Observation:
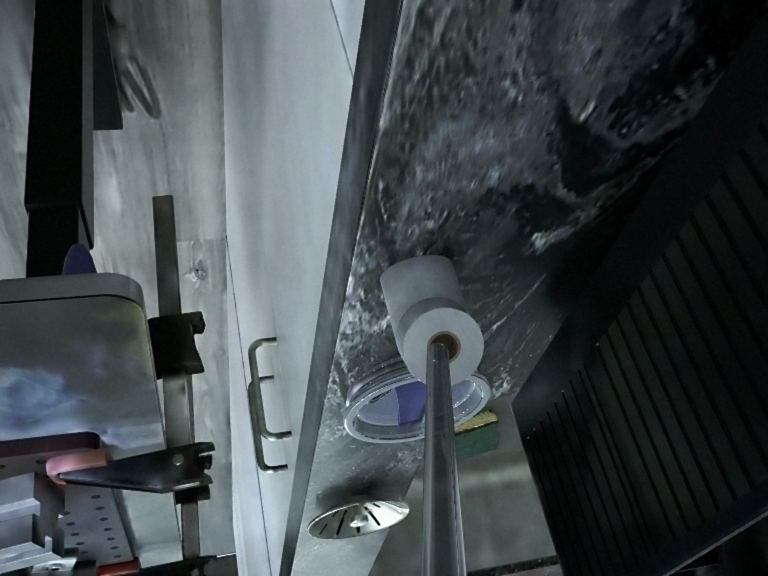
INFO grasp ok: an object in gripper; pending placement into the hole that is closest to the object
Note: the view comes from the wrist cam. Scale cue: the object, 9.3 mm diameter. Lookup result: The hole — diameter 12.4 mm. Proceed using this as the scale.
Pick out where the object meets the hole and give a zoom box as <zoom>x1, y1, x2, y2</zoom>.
<zoom>380, 310, 480, 410</zoom>
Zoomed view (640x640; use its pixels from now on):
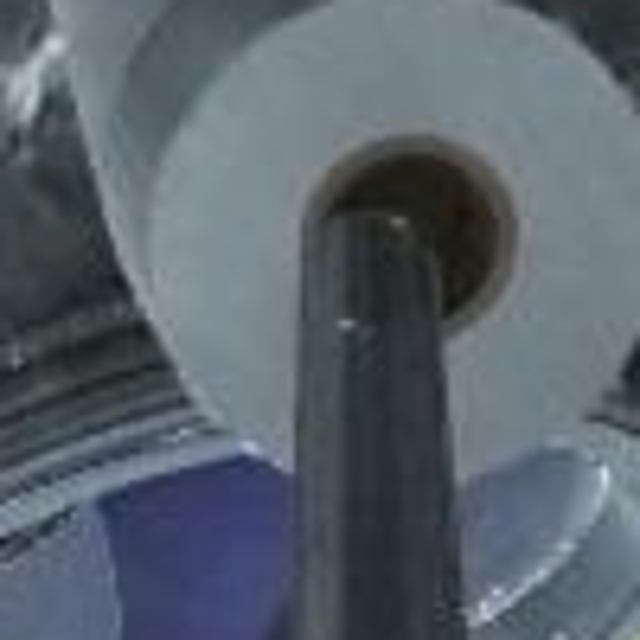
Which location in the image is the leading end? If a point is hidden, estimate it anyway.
[368, 276]
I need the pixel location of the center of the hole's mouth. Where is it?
[409, 241]
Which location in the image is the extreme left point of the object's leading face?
[298, 275]
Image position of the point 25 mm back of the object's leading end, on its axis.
[371, 383]
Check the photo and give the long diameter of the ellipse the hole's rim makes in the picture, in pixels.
183 px
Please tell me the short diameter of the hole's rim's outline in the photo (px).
172 px
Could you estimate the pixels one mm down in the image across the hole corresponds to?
14.2
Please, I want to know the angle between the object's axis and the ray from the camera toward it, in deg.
15°
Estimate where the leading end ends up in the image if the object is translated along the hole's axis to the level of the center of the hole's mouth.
[348, 246]
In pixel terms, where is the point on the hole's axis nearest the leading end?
[430, 271]
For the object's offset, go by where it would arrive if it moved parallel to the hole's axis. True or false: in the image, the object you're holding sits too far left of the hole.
True
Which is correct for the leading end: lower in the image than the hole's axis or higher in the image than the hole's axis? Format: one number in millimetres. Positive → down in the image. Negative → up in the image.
0
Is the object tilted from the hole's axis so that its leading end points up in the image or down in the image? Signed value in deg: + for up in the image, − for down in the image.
-2
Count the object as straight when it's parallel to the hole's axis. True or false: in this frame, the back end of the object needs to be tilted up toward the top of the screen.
False
